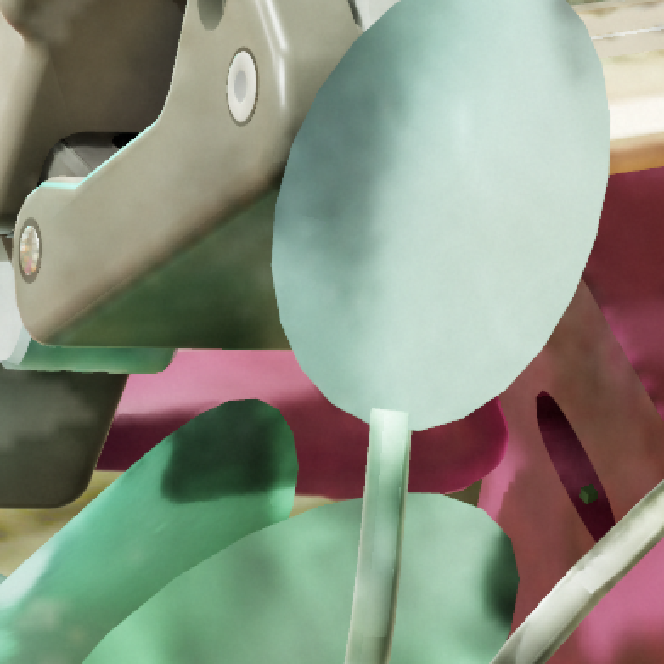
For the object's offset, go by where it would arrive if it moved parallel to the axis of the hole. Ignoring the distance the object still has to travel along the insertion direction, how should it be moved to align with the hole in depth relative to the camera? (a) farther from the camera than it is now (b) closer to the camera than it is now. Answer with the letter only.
a
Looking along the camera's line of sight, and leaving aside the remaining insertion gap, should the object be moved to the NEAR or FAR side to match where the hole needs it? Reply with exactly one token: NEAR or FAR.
FAR
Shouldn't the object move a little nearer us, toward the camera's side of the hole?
No
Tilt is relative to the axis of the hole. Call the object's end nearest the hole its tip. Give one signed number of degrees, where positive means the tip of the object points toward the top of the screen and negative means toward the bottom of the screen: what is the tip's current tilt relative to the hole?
-7
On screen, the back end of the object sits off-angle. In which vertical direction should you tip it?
Down
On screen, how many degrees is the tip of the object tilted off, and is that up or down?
7°, down
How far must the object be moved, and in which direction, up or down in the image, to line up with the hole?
7.1 mm down
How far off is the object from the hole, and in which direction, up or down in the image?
7.1 mm up
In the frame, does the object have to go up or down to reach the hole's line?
It has to go down in the frame.
